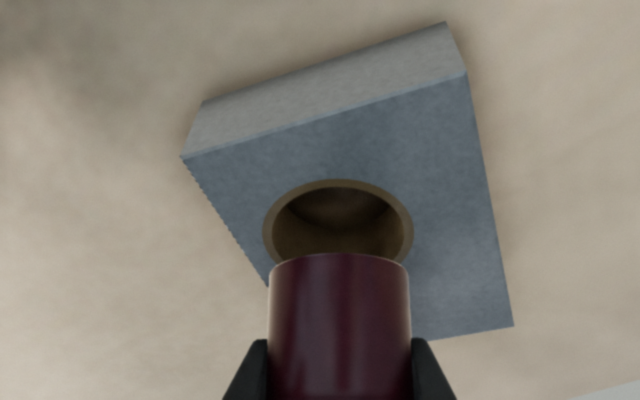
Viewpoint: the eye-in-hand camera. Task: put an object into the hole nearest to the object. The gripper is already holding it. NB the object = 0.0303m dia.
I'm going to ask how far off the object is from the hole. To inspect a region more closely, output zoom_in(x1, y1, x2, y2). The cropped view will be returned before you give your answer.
zoom_in(130, 90, 440, 400)
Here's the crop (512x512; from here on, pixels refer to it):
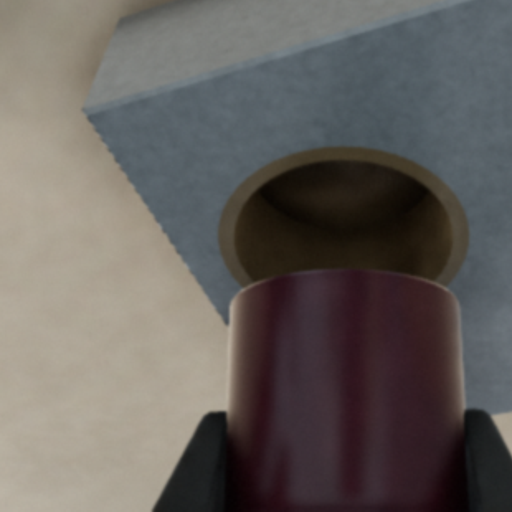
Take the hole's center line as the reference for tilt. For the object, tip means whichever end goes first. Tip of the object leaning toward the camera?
Yes
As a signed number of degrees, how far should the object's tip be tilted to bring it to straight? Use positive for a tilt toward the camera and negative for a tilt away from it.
-22°
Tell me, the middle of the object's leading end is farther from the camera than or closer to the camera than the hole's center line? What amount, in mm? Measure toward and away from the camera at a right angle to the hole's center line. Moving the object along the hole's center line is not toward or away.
0.6 mm closer
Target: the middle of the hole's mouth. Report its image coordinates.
(342, 244)
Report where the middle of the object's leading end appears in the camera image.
(344, 308)
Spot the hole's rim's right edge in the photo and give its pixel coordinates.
(452, 244)
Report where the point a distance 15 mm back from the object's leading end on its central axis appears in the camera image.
(345, 423)
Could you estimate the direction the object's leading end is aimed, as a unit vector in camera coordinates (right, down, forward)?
[0.01, -0.89, 0.45]
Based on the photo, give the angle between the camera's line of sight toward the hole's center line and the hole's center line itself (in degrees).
45
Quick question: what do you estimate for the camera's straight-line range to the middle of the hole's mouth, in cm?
11.9 cm
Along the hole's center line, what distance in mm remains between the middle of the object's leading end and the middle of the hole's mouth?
12.6 mm
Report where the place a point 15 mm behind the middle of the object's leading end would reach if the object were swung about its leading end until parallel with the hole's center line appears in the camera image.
(344, 405)
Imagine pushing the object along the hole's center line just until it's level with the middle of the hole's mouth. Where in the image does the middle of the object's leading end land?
(344, 241)
